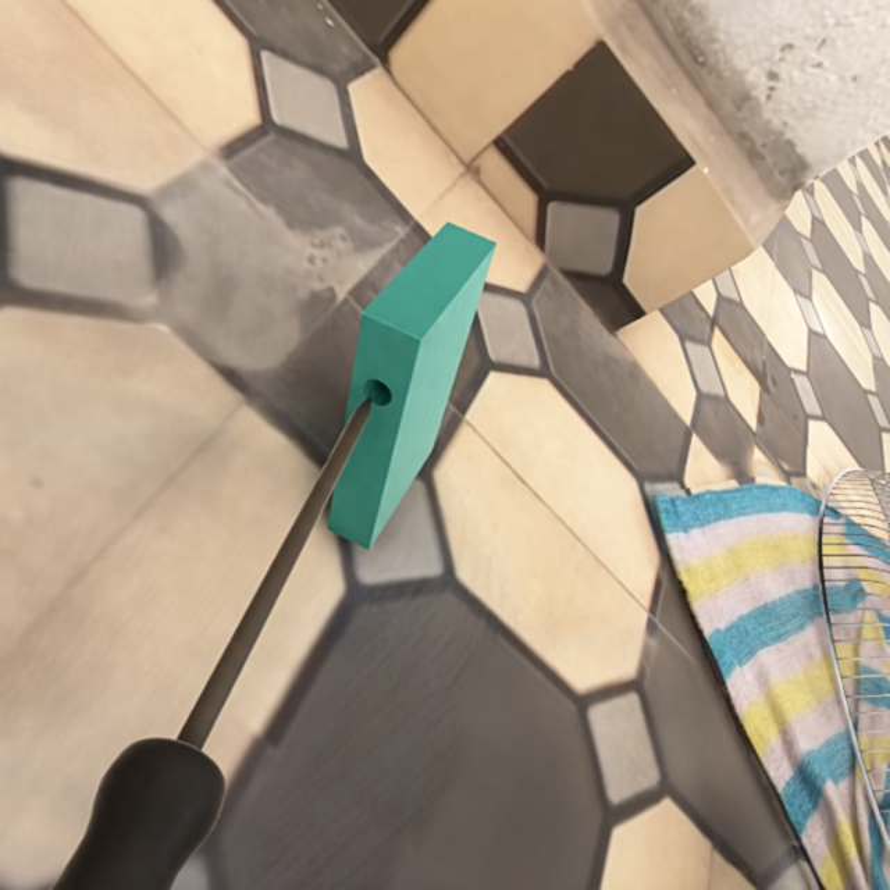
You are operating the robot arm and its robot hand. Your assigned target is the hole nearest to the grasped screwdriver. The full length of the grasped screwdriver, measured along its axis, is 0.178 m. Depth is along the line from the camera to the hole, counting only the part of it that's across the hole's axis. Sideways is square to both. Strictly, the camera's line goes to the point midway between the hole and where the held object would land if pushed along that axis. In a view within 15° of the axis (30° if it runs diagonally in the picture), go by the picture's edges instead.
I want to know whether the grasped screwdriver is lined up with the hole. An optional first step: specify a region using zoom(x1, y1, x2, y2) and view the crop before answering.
zoom(300, 330, 440, 470)
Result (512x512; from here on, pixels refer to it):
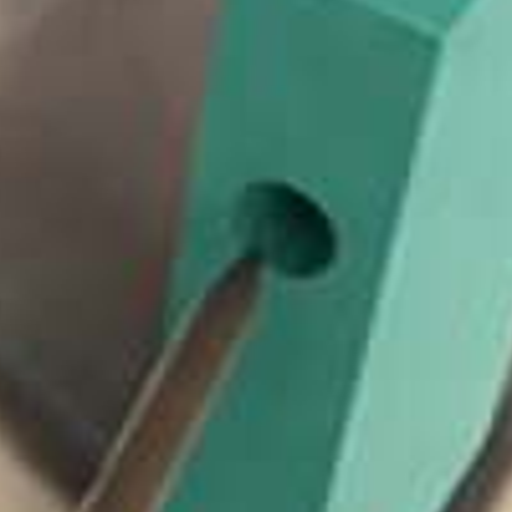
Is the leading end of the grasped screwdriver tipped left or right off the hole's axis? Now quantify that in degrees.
left, 6 degrees
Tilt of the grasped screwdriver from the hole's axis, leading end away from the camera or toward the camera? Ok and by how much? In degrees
away, 12 degrees
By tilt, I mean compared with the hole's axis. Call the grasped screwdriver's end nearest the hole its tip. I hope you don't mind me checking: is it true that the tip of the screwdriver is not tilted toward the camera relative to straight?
Yes
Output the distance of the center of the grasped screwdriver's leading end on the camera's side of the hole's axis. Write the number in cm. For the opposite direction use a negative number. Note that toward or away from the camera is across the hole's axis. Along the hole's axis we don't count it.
0.0
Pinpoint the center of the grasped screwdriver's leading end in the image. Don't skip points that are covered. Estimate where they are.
[256, 250]
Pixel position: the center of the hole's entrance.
[282, 230]
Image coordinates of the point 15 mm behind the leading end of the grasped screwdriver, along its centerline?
[198, 360]
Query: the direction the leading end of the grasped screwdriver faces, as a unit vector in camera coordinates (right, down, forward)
[0.18, -0.58, 0.80]
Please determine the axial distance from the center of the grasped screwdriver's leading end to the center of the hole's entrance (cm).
0.4 cm
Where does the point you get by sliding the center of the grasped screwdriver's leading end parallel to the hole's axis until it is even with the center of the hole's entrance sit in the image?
[278, 223]
